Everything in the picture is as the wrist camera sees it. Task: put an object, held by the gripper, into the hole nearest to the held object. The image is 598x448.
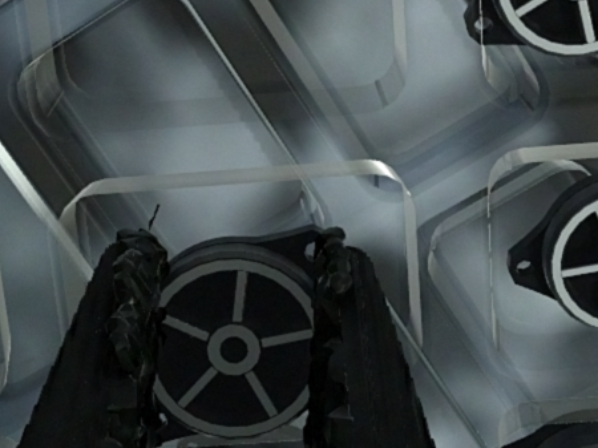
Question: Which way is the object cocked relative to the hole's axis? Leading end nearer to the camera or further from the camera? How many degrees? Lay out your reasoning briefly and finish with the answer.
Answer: Leading end at (235, 330)
10 mm back along its center line: (232, 360)
If it were straight, that would be at (231, 374)
The difference has a component of 13.5 px nearer to the camera
At about 9.84 px/mm, that's 13.5 / 9.84 = 1.4 mm
Its back end leans asin(1.4 / 10) = 8° that way, so its leading end points further from the camera
Final answer: 8° further
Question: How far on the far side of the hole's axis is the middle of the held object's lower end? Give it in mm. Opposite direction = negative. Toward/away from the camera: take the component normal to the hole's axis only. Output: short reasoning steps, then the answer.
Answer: Leading end at (235, 330), hole at (240, 292)
Gap along the axis ≈ 28.2 mm
Pushed straight in, it lands at (245, 231)
Its miss has a component of 61.3 px nearer to the camera
Scale that way ≈ 8.05 px/mm
Offset = 61.3 / 8.05 = 7.6 mm
Final answer: -7.6
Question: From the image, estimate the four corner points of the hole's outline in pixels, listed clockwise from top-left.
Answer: (47, 198), (415, 170), (427, 383), (76, 406)
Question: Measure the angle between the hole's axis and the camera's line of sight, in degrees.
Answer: 22
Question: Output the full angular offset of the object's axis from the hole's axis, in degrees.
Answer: 8
